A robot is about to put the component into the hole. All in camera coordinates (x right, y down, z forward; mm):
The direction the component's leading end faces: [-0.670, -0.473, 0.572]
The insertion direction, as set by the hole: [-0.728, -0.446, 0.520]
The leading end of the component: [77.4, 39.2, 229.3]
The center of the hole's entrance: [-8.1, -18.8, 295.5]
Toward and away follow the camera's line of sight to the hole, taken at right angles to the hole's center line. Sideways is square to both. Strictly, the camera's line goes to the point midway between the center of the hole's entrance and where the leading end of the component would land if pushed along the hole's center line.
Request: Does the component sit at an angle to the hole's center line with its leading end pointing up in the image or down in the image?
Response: up
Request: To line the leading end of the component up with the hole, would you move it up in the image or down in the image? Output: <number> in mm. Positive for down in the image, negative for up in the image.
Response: -4.6
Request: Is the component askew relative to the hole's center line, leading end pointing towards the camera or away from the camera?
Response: away
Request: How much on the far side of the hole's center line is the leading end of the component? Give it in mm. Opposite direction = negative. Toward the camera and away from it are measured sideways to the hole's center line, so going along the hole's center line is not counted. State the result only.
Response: -2.9
